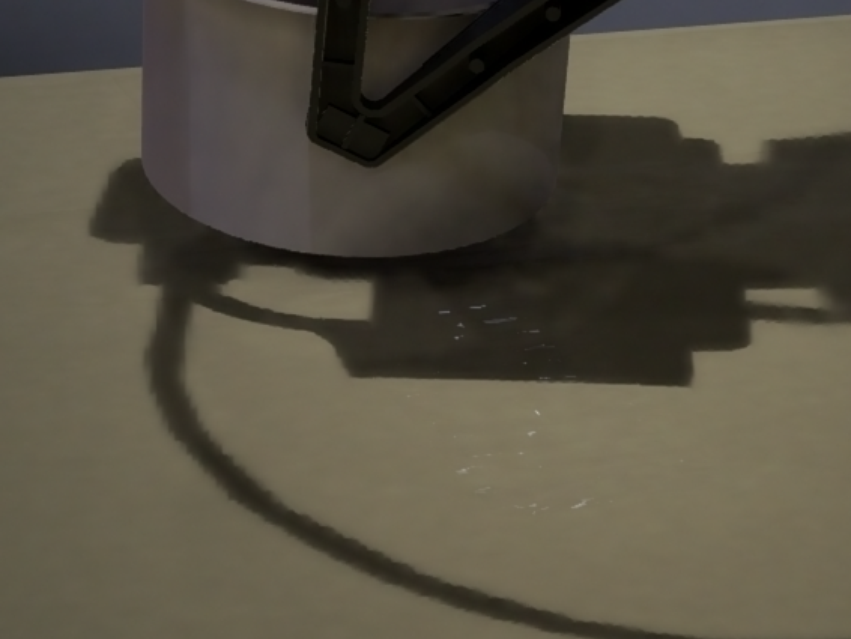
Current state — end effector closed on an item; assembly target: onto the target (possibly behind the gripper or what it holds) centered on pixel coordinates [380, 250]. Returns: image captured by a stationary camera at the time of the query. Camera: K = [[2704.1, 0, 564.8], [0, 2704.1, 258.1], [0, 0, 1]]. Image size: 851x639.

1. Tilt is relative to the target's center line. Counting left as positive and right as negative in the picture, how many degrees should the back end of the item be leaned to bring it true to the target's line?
3°
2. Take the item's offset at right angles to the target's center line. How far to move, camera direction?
3.3 mm toward the camera.
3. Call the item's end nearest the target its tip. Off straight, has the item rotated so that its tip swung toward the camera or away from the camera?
Away from the camera
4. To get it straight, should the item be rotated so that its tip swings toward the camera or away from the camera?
Toward the camera
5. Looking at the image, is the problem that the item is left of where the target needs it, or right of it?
It's left of it.
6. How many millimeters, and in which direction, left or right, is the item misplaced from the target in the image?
5.8 mm, left
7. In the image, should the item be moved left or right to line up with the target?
Right
